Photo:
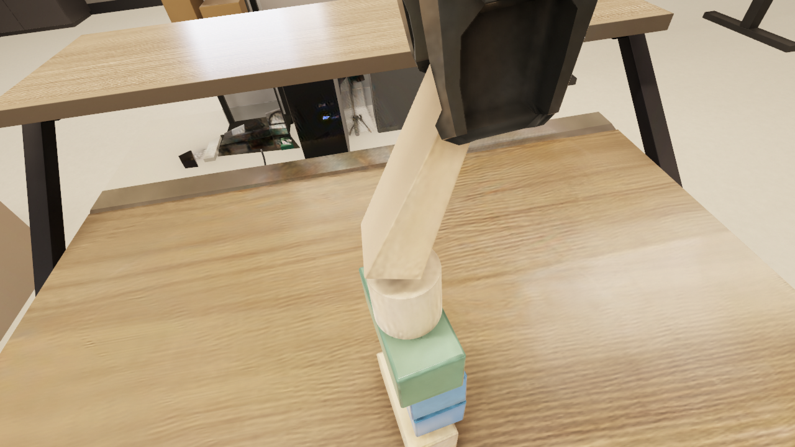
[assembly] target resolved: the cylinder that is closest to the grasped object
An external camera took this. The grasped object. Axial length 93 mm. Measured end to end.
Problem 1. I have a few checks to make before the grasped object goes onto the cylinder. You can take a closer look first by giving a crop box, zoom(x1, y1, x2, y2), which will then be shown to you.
zoom(230, 30, 520, 320)
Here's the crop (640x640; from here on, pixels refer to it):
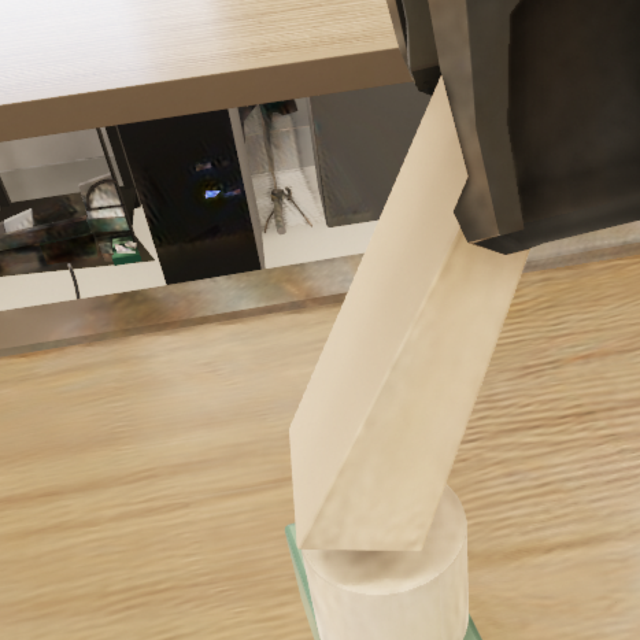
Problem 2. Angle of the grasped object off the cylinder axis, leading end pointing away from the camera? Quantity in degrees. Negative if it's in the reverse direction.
-1.0
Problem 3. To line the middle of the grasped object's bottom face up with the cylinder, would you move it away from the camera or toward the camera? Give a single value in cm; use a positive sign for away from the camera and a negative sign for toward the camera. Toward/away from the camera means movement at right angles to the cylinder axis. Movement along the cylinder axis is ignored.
-0.22
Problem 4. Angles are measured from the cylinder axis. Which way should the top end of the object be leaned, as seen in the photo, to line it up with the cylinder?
Left
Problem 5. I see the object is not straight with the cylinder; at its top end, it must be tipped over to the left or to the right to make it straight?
It must be tipped to the left.
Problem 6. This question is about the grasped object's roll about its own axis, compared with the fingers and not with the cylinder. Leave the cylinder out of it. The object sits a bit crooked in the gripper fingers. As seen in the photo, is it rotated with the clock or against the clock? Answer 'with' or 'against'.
with
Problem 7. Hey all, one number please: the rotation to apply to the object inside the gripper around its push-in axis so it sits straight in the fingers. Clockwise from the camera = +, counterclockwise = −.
-2.6°
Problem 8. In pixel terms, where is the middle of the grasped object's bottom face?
[345, 490]
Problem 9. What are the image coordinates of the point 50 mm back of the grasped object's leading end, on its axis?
[438, 238]
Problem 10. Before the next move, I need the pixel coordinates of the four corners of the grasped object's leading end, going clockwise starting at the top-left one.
[287, 428], [386, 439], [410, 558], [296, 550]
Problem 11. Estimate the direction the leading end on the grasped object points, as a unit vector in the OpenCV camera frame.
[-0.27, 0.72, 0.65]
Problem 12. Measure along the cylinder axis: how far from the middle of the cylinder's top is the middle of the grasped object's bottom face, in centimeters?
0.73 cm
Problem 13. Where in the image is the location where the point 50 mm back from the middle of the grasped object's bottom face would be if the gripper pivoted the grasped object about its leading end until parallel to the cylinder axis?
[306, 238]
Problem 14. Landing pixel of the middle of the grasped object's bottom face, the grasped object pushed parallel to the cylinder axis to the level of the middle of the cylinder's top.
[349, 517]
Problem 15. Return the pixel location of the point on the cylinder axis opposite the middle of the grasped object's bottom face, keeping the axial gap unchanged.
[379, 495]
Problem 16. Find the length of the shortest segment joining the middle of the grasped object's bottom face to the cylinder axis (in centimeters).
0.59 cm
